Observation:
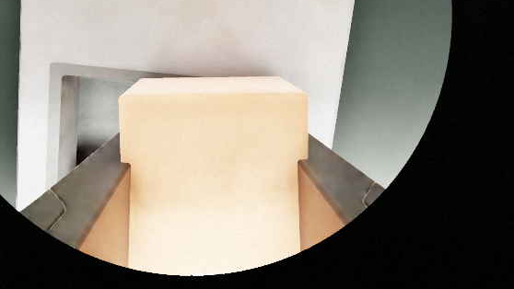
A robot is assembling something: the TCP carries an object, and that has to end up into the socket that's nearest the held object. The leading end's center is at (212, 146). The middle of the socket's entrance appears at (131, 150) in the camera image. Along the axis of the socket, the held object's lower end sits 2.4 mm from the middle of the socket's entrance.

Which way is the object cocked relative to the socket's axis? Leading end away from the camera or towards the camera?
away

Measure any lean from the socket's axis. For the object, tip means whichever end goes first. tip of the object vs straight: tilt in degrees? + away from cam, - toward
+6°

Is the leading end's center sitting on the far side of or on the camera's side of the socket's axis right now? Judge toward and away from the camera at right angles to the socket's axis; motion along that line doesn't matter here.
camera's side

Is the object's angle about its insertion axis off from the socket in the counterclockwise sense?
Yes.

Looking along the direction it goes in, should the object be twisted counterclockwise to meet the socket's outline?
No.

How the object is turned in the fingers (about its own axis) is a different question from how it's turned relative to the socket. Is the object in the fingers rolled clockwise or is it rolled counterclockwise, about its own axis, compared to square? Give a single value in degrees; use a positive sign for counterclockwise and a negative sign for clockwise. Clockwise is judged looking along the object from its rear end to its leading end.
+1

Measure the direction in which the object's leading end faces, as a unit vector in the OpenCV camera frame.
[-0.09, -0.12, 0.99]

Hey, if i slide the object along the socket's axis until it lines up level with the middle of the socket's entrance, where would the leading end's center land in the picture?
(212, 143)
